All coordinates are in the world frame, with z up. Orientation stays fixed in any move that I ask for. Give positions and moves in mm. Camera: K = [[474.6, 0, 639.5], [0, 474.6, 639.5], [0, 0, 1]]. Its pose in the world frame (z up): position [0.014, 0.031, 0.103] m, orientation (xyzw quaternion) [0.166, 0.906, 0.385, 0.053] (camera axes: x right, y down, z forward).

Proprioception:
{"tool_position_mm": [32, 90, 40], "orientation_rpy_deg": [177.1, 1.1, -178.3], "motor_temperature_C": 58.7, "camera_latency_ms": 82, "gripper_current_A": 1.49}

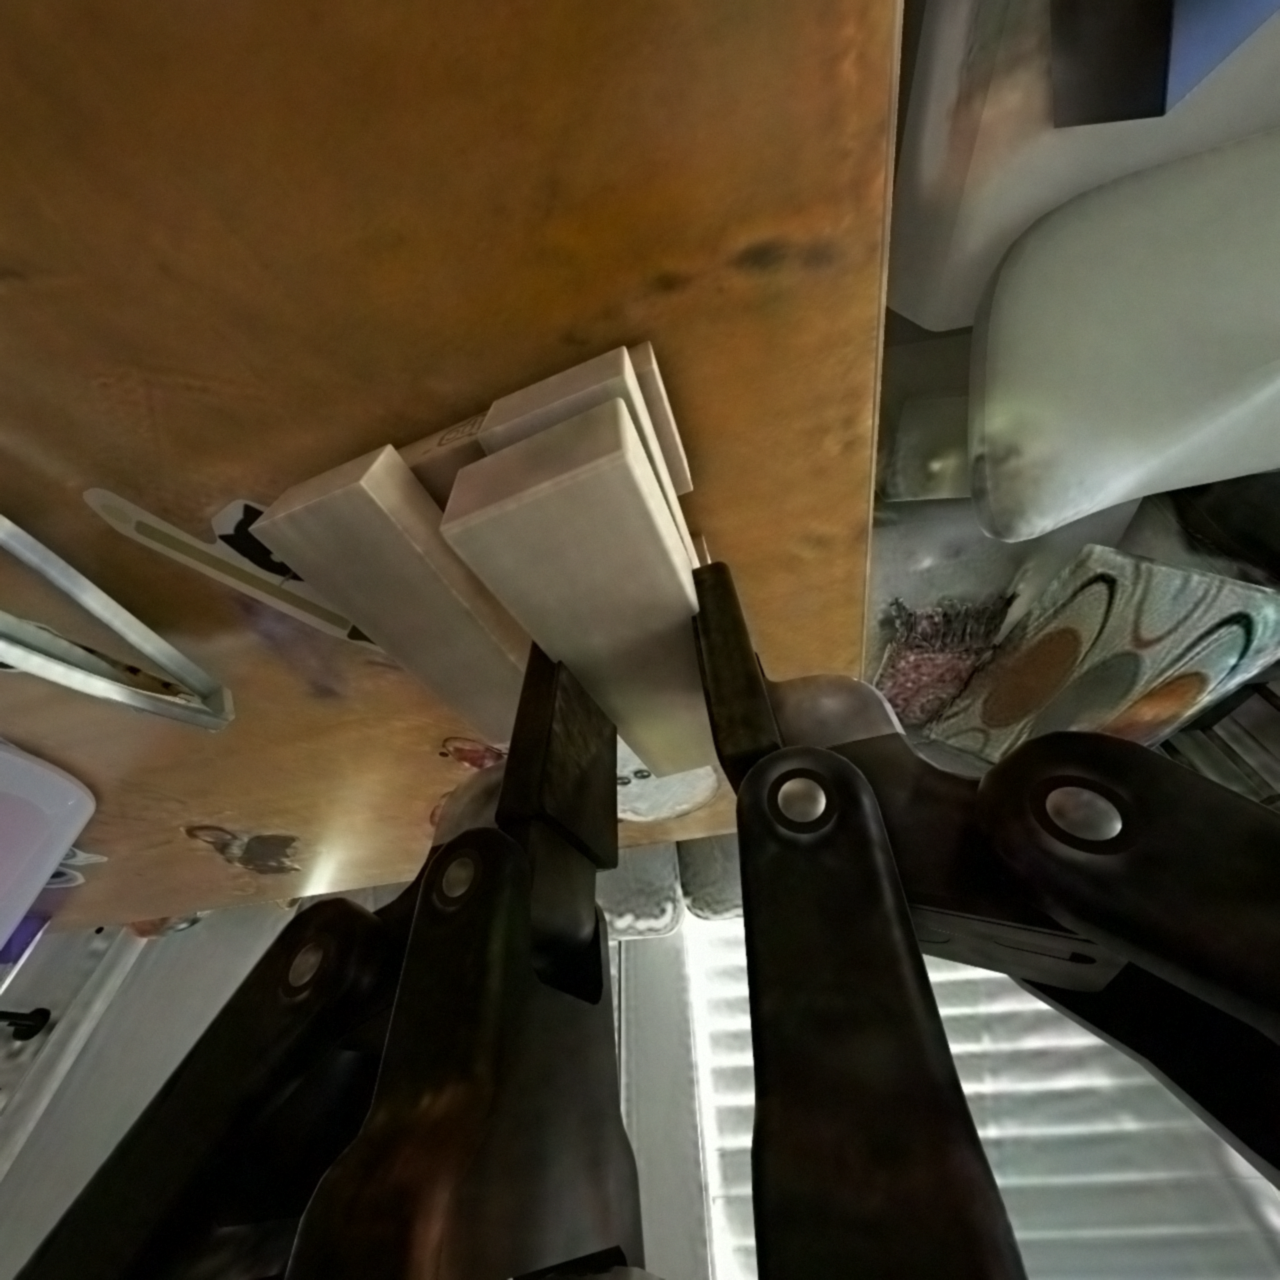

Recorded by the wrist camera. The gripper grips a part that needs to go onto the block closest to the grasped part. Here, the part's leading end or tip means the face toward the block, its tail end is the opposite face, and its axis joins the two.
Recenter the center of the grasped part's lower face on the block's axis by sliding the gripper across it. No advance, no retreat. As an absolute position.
[33, 90, 40]

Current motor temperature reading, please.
58.7 C
